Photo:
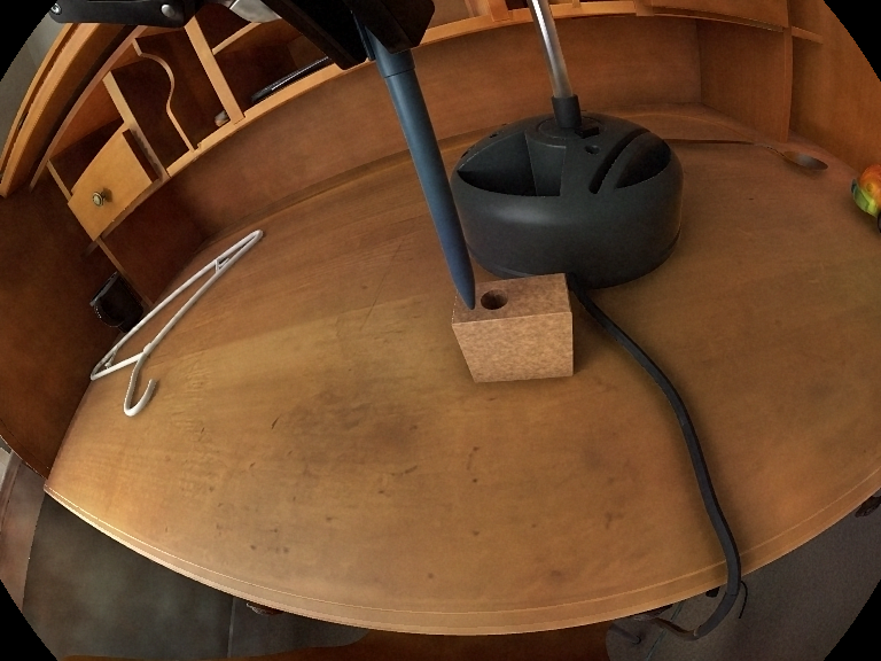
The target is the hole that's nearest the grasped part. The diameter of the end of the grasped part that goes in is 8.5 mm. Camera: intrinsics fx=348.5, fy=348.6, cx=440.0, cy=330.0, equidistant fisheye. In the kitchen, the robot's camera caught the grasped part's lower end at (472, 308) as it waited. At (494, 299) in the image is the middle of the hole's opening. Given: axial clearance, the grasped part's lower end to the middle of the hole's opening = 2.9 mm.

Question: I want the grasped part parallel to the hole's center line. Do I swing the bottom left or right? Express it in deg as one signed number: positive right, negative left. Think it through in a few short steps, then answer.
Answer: Bottom at (472, 308)
50 mm back along its center line: (439, 198)
If it were straight, that would be at (434, 200)
The difference has a component of 5.3 px right
At about 3.12 px/mm, that's 5.3 / 3.12 = 1.7 mm
Its rear end leans asin(1.7 / 50) = 2° that way, so its bottom points left
Answer: 2

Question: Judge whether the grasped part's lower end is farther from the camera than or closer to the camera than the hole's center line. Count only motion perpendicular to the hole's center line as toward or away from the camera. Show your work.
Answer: Bottom at (472, 308), hole at (494, 299)
Gap along the axis ≈ 2.9 mm
Pushed straight in, it lands at (473, 313)
Its miss has a component of 7.7 px closer to the camera
Scale that way ≈ 1.64 px/mm
Offset = 7.7 / 1.64 = 4.7 mm
Answer: Closer
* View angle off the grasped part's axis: 47 degrees
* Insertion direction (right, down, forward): [0.30, 0.65, 0.70]
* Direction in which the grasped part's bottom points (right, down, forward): [0.26, 0.67, 0.70]
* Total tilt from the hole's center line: 2 degrees
